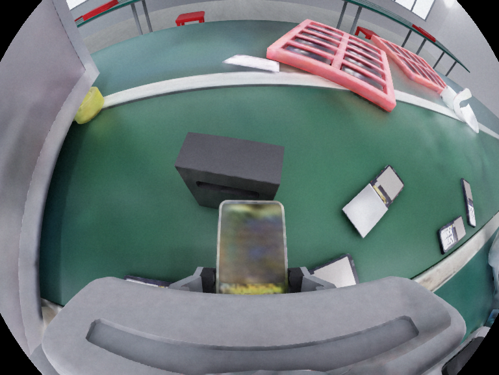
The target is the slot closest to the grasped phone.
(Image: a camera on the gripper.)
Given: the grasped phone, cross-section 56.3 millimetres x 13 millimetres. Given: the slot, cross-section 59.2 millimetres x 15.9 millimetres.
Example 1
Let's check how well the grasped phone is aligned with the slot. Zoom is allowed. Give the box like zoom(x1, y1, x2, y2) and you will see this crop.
zoom(140, 80, 370, 310)
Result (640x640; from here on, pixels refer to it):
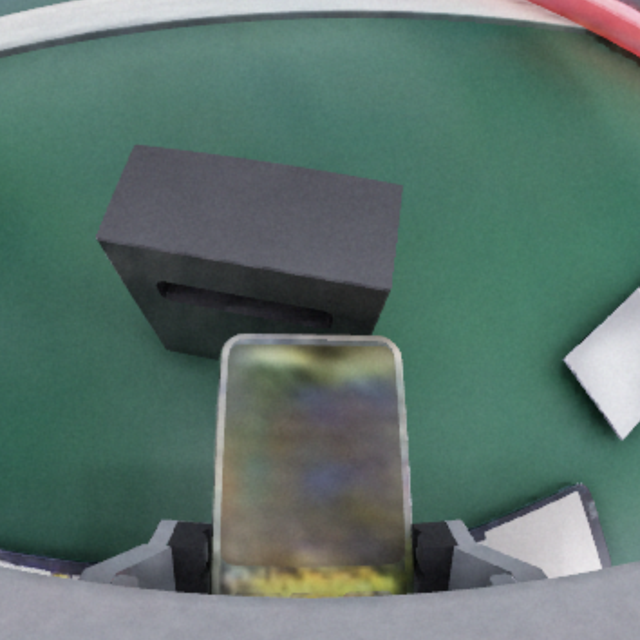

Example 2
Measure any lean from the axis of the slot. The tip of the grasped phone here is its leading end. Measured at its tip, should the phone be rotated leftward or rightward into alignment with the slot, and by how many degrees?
Rightward, 9.8°

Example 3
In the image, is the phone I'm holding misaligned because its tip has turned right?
No

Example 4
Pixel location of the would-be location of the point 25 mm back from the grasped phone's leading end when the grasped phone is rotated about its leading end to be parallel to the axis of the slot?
(296, 415)

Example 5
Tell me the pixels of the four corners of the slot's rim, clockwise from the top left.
(153, 279), (334, 312), (330, 330), (163, 299)

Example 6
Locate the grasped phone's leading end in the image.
(310, 339)

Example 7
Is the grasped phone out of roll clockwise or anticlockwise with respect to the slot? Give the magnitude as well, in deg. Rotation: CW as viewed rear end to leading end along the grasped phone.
0.2° clockwise

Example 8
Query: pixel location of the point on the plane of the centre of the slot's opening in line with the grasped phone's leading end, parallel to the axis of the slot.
(314, 317)

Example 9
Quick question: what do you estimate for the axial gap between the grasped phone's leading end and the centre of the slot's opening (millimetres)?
7.4

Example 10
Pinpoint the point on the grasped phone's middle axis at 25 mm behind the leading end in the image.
(311, 415)

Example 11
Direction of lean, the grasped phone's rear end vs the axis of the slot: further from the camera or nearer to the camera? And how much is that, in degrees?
5.6° nearer

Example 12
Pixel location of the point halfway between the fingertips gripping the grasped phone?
(311, 544)

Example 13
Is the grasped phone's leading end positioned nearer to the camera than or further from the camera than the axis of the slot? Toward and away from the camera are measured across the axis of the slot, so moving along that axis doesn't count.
nearer

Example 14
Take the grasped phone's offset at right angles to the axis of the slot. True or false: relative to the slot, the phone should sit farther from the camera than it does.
True

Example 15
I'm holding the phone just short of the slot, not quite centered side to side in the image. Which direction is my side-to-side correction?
Leftward.

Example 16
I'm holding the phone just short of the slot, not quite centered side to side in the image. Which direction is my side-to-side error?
Rightward.

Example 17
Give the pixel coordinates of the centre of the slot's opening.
(243, 305)

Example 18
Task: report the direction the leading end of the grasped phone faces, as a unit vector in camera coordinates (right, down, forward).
[0.00, -0.88, 0.47]
